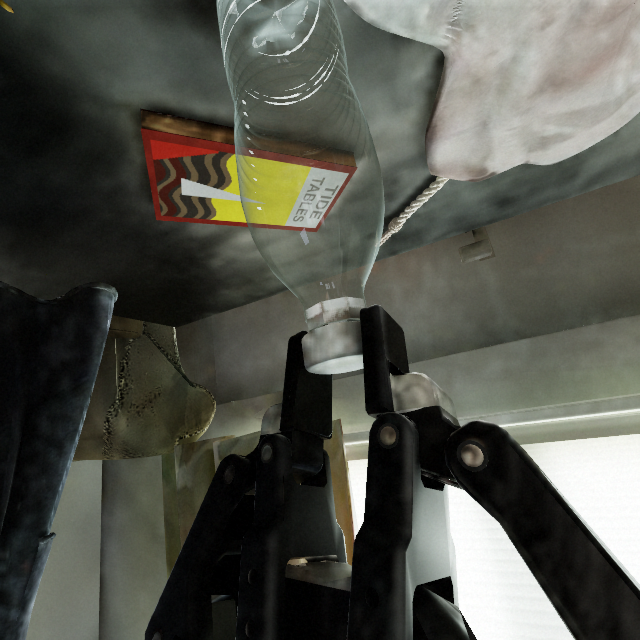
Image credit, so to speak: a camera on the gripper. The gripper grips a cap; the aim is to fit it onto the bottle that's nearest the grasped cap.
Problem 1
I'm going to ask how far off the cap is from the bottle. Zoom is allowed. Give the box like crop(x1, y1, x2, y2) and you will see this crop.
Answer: crop(240, 290, 380, 430)
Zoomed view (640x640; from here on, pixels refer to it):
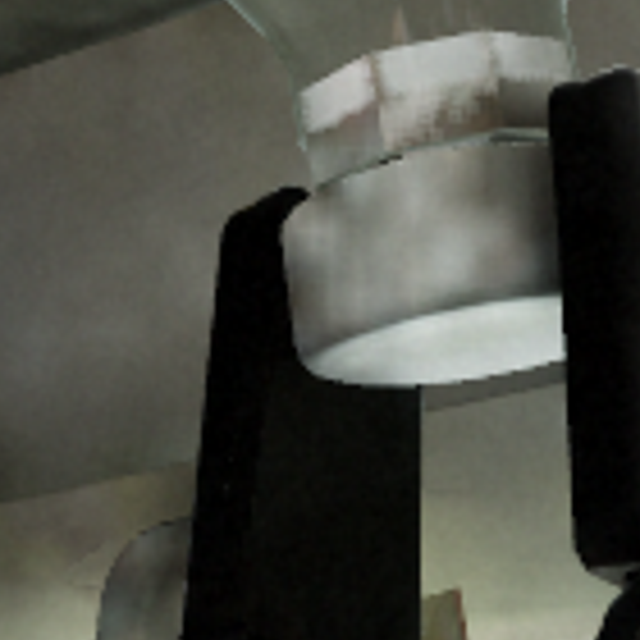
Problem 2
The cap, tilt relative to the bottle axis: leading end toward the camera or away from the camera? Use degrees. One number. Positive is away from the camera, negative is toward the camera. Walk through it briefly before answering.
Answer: If it were straight, the cap would be seen about 78° from end-on
It's seen about 72° from end-on
Its rear end leans 78 - 72 = 6° toward the camera, so its leading end points away from the camera
Final answer: 6
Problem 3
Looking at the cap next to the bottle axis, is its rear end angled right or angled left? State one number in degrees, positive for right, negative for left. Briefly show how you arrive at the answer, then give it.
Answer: Leading end at (454, 208)
10 mm back along its center line: (475, 322)
If it were straight, that would be at (477, 324)
The difference has a component of 1.3 px left
At about 12.2 px/mm, that's 1.3 / 12.2 = 0.1 mm
Its rear end leans asin(0.1 / 10) = 1° that way, so its leading end points right
Final answer: -1
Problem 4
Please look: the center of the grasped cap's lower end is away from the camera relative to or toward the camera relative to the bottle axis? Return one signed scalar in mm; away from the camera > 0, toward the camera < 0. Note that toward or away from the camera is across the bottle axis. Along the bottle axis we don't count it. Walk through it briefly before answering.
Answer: Leading end at (454, 208), bottle at (450, 173)
Gap along the axis ≈ 3.4 mm
Pushed straight on, it lands at (447, 168)
Its miss has a component of 5.4 px toward the camera
Scale that way ≈ 2.67 px/mm
Offset = 5.4 / 2.67 = 2.0 mm
Final answer: -2.0
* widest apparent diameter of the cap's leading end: 352 px
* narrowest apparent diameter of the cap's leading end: 109 px
